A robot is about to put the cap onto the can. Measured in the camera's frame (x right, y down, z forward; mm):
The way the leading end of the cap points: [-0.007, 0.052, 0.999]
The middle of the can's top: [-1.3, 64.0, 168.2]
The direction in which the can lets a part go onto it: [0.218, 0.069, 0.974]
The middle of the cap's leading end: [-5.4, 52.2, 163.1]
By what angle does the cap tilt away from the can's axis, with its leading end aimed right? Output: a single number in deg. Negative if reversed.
-13

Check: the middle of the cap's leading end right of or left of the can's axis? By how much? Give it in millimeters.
3 mm left

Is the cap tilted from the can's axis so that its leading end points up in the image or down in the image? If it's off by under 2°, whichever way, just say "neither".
neither

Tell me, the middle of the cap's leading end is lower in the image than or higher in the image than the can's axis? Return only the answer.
Higher
